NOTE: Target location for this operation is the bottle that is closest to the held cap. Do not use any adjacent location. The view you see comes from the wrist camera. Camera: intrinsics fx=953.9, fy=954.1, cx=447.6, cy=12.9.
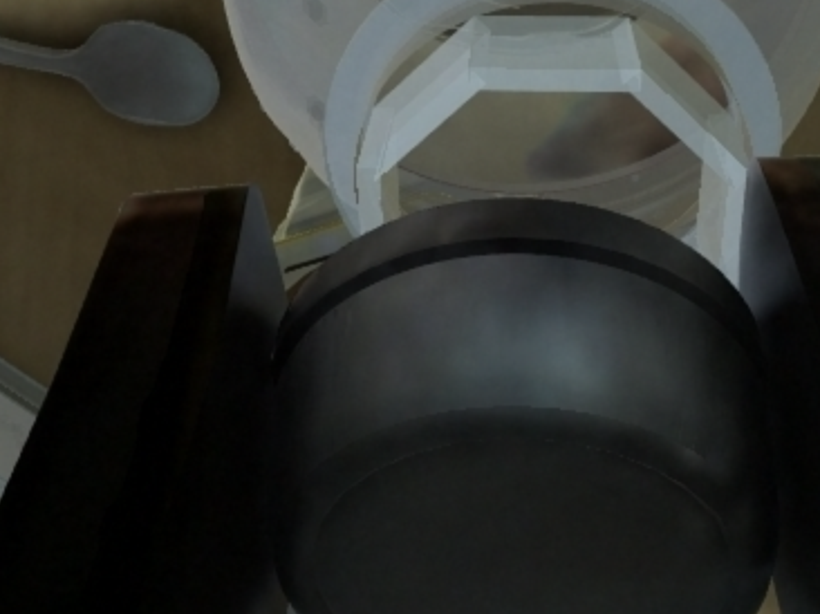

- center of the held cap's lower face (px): (515, 390)
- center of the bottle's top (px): (551, 241)
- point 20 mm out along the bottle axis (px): (570, 547)
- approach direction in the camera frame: [0.06, -0.41, 0.91]
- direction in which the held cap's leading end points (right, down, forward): [0.05, -0.48, 0.87]
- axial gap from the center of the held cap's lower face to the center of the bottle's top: 3.4 mm
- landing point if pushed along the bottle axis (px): (515, 350)
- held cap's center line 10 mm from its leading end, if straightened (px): (516, 541)
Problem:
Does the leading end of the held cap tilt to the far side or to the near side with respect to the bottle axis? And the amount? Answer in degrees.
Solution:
5 degrees to the near side
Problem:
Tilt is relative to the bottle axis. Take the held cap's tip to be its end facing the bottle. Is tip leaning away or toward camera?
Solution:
toward
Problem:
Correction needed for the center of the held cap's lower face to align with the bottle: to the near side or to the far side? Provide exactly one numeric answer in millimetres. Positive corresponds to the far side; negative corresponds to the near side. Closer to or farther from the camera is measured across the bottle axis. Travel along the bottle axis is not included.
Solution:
-8.4
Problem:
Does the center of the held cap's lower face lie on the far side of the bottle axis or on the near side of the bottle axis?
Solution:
far side
